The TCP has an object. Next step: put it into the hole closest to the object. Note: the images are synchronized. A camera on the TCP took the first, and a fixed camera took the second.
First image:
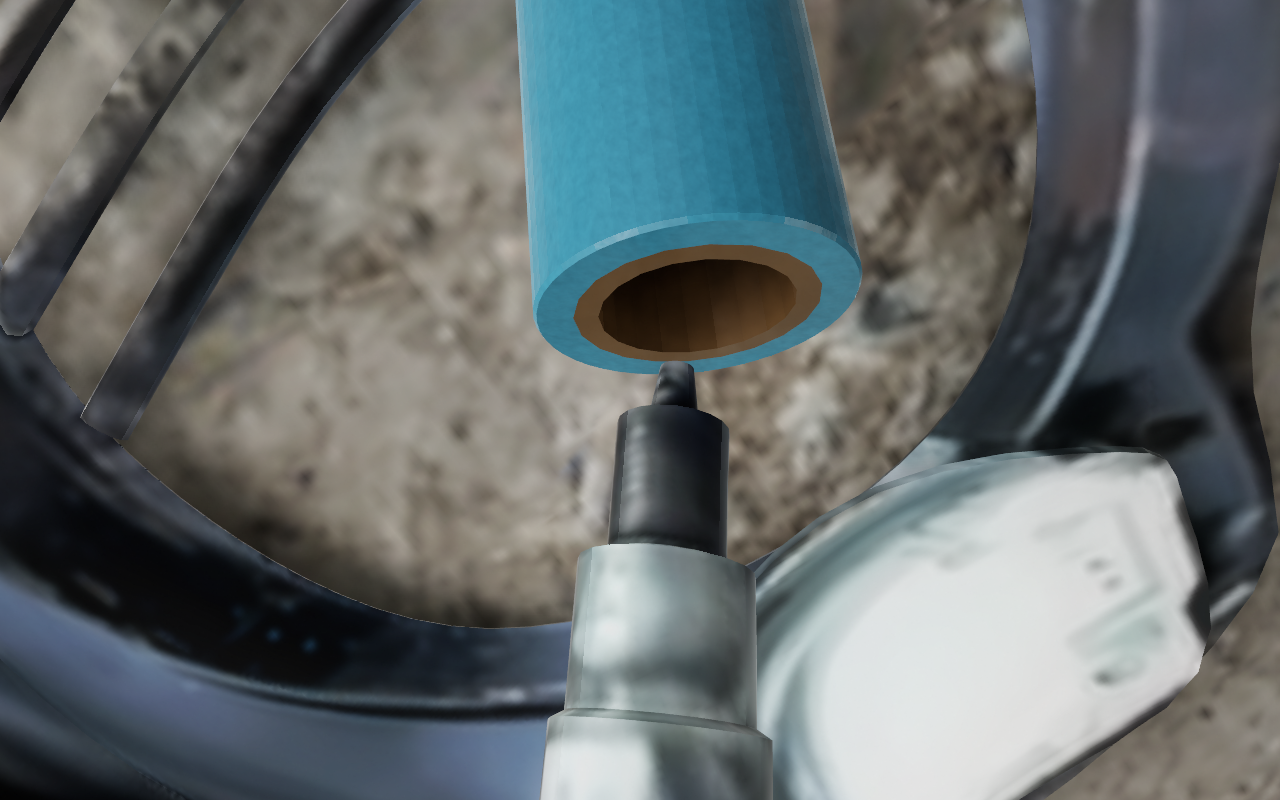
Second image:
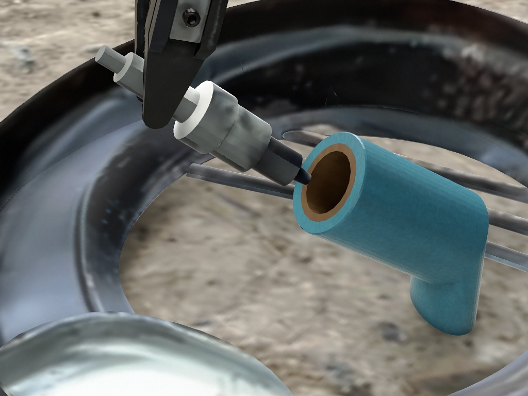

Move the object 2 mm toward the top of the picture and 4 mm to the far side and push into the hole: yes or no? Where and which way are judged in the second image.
No. That move goes the wrong way. Tilt the object's rear end 6.8° toward the bottom of the picture and 7.0° to the near side, pivoting on its leading end. Move the object 2 mm toward the top of the picture and 4 mm to the near side. Then slide it straight in.
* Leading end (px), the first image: (676, 368)
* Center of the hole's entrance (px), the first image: (697, 310)
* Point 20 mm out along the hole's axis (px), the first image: (720, 478)
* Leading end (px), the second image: (307, 180)
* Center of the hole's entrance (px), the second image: (328, 182)
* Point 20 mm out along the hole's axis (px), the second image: (284, 162)
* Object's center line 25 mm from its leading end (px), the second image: (251, 145)
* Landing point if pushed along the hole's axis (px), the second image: (319, 185)
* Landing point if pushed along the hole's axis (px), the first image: (671, 325)
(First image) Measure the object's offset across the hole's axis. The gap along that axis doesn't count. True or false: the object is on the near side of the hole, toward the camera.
False
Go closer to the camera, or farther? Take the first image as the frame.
Closer.
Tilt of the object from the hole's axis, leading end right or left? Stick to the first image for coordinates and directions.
Right
